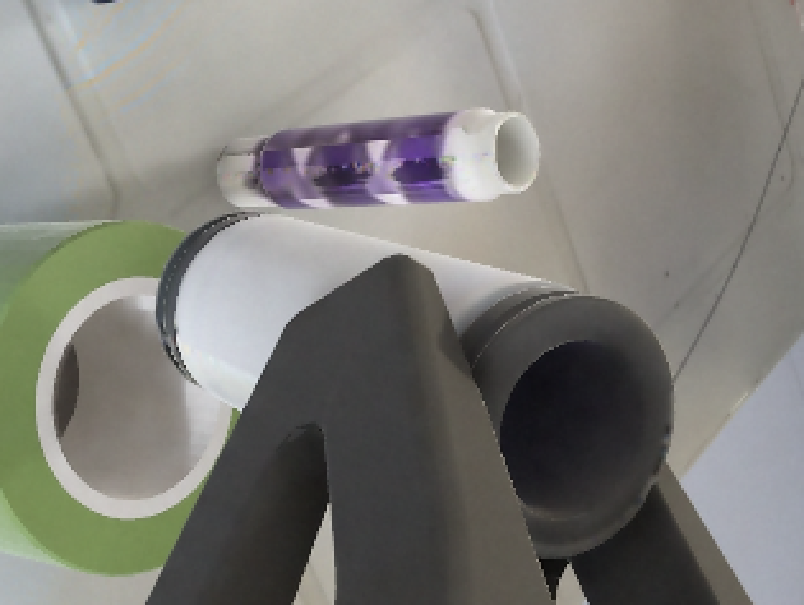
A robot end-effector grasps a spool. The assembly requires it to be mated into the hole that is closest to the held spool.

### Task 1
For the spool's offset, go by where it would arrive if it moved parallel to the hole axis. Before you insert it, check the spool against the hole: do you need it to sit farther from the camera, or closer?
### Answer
Closer
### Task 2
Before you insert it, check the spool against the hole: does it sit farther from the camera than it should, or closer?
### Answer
Farther
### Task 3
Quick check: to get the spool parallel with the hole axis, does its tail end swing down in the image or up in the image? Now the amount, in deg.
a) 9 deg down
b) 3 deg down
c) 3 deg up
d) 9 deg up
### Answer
d
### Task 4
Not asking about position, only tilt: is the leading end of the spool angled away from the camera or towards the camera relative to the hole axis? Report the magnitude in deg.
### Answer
14 deg away
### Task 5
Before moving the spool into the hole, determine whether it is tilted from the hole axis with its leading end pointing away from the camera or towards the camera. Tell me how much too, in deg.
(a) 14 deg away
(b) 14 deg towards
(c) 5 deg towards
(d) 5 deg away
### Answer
a
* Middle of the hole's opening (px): (140, 397)
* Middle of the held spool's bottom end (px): (240, 303)
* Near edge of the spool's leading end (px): (155, 292)
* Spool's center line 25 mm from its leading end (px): (358, 347)
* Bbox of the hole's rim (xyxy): [52, 294, 220, 500]
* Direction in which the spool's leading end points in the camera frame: [-0.52, -0.15, 0.84]
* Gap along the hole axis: 14.0 mm
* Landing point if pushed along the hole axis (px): (160, 301)
